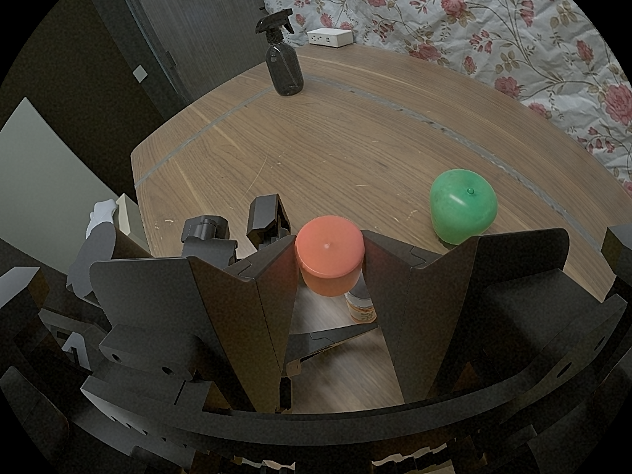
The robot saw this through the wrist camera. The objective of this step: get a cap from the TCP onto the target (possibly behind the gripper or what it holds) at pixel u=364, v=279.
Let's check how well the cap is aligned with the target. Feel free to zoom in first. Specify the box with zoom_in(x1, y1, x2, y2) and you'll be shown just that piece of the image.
zoom_in(270, 210, 430, 370)
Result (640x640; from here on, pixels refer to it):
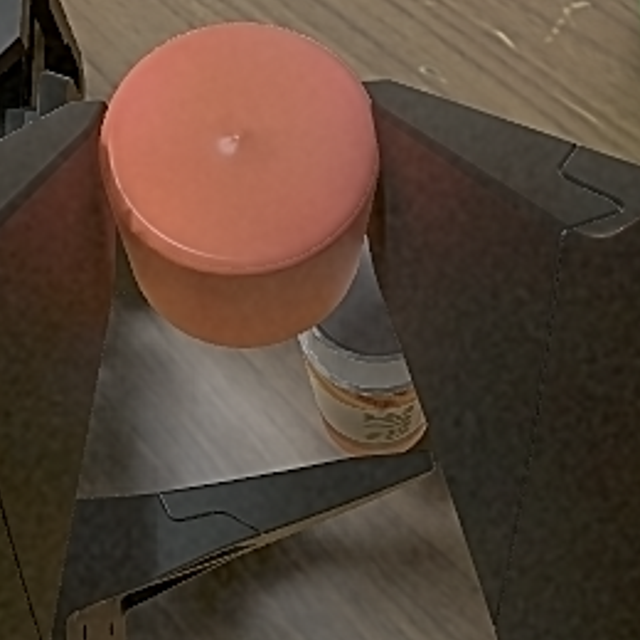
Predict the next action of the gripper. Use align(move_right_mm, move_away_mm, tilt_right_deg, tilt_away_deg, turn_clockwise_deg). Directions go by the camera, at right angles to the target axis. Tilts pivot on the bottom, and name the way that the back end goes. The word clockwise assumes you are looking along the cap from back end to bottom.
align(16.1, 1.6, -6, 0, 0)
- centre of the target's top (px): (378, 280)
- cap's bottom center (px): (244, 235)
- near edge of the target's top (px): (393, 362)
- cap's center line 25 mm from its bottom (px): (239, 134)
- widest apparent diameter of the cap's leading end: 233 px
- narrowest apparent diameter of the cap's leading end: 216 px
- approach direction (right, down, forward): [0.18, 0.47, 0.86]
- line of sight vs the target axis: 18 degrees
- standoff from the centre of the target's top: 30 mm
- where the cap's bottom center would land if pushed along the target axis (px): (271, 309)
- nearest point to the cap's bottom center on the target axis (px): (377, 199)
